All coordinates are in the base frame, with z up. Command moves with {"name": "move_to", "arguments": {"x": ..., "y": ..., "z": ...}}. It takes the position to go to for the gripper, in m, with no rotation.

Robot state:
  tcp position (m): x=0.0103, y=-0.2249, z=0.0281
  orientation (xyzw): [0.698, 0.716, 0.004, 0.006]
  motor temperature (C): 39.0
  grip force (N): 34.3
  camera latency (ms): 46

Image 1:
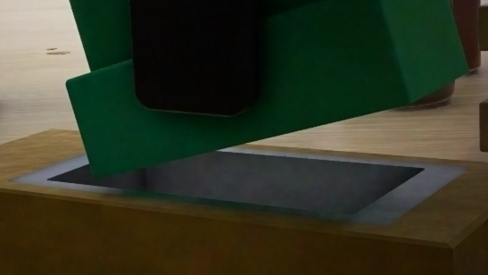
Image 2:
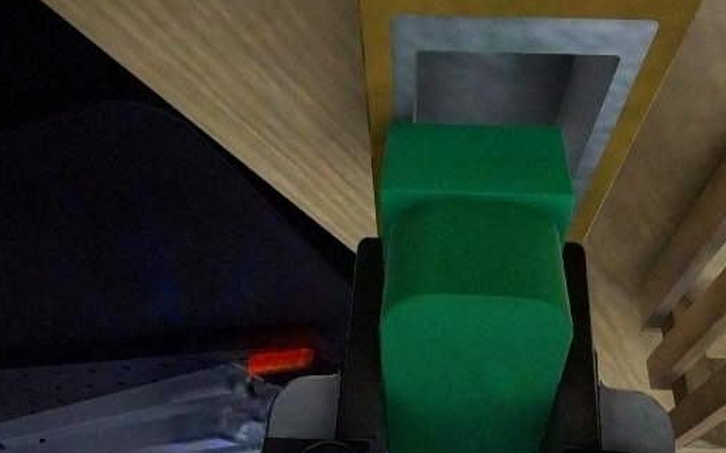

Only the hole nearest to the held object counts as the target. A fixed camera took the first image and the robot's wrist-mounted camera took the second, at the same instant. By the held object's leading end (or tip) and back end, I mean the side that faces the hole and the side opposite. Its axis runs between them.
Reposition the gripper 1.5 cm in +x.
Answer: {"name": "move_to", "arguments": {"x": 0.0253, "y": -0.2249, "z": 0.0281}}
